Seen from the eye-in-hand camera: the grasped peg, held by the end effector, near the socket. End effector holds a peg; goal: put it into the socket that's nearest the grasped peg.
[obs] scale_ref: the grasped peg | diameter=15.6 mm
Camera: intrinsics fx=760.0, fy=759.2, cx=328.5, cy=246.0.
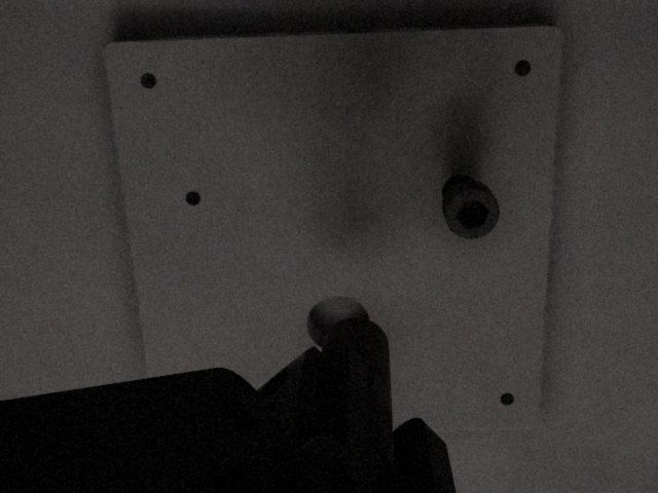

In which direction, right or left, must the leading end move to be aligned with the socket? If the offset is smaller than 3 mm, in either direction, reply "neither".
left

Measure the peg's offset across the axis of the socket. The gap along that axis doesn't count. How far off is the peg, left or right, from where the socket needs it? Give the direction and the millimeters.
4.5 mm right

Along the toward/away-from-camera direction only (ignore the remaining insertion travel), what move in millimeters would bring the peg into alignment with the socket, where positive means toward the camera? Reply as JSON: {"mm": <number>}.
{"mm": -6.8}

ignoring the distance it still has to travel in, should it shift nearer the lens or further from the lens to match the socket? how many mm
further from the lens, 6.8 mm

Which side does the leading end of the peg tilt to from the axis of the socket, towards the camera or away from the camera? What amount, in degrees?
towards, 1°

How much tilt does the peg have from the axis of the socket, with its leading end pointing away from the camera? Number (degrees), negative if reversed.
-1

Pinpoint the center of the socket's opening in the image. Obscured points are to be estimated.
[338, 324]

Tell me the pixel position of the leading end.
[355, 346]

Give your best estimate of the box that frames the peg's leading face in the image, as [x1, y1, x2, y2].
[322, 316, 388, 375]

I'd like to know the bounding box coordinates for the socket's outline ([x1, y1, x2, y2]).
[307, 295, 369, 352]

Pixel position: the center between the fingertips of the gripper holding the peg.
[355, 439]

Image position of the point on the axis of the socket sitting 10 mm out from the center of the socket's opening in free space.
[337, 341]

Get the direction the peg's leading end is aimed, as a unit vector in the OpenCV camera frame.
[0.05, -0.35, 0.93]

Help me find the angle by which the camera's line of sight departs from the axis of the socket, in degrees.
26°

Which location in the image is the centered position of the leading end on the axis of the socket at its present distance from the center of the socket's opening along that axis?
[335, 371]

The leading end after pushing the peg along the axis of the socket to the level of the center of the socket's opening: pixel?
[356, 302]
